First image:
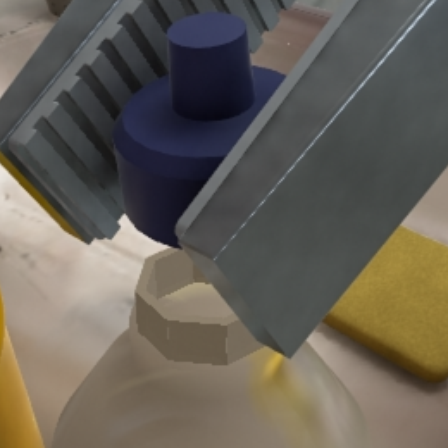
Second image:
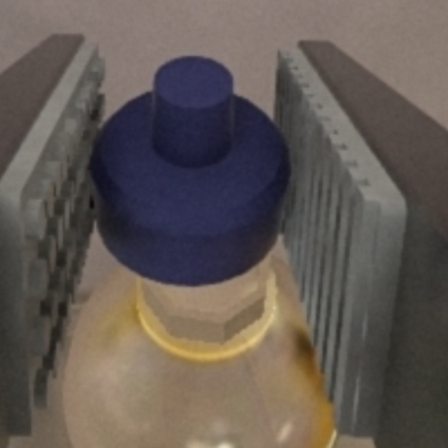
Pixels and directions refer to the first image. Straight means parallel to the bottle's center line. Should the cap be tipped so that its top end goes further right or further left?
right
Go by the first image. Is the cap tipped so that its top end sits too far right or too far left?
left
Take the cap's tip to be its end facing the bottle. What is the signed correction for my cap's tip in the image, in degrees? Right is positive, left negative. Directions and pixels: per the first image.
-4°
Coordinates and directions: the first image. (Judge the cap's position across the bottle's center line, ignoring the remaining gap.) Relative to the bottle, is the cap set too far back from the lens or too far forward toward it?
Too far forward toward the lens, 1.5 mm.
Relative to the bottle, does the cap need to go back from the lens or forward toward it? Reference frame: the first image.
Back from the lens, 1.5 mm.
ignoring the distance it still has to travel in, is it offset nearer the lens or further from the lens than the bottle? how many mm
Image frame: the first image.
nearer the lens, 1.5 mm
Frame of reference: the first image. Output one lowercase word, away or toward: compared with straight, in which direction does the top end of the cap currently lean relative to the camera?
toward
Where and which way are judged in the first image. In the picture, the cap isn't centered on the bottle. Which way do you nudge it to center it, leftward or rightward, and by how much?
Leftward, 2.2 mm
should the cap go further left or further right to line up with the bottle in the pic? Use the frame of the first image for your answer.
further left
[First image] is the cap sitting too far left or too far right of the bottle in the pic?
too far right
